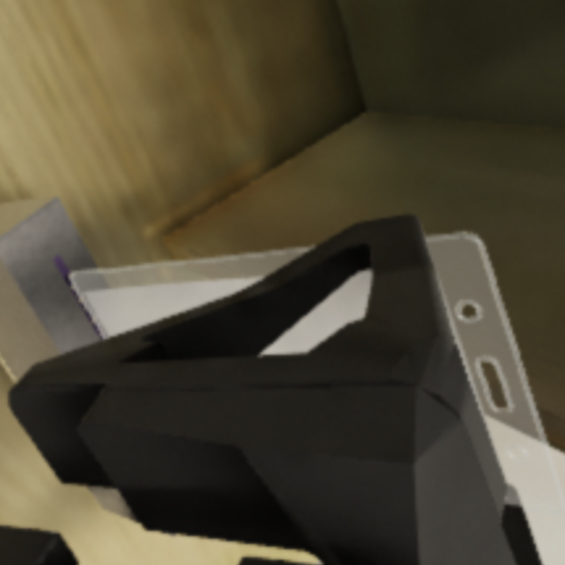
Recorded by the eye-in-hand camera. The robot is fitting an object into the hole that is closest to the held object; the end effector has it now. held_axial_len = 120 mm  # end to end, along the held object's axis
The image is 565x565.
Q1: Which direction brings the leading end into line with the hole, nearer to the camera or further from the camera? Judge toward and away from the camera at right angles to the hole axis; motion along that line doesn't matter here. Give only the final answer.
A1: further
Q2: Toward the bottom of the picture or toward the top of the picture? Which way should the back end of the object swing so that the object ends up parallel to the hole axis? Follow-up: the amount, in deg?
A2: down, 5.3 degrees
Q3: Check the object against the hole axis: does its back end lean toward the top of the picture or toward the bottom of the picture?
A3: up
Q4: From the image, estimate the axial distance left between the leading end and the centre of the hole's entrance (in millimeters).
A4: 3.8 mm
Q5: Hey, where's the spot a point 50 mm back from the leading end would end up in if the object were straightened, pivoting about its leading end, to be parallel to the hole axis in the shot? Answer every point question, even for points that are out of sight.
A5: (243, 393)
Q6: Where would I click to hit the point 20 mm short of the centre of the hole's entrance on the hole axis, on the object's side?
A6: (168, 381)
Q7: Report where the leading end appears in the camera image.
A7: (124, 373)
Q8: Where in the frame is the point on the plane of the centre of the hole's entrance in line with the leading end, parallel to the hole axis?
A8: (117, 372)
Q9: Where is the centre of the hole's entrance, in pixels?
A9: (126, 374)
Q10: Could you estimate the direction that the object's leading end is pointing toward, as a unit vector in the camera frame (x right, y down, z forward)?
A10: [-0.78, 0.09, 0.62]
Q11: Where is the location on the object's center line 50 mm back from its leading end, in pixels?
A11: (254, 377)
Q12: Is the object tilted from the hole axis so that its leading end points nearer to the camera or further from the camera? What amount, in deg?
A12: nearer, 4.0 degrees
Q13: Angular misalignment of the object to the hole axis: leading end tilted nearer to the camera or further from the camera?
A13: nearer
